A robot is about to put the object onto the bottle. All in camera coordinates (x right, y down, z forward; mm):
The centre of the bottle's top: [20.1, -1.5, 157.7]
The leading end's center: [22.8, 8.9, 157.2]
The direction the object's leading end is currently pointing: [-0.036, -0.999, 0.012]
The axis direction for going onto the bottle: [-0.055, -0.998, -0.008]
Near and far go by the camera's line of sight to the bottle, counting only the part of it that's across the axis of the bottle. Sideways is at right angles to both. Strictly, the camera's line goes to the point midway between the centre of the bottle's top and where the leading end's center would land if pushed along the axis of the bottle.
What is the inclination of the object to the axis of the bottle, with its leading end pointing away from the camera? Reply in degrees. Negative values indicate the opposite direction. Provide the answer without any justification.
1
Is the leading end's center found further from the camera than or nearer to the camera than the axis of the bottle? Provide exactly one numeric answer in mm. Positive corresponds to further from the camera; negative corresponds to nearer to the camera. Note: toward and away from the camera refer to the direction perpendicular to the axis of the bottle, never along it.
-0.3
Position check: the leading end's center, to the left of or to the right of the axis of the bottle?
Right
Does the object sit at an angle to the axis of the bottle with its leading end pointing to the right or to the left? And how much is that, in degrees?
1 degree right
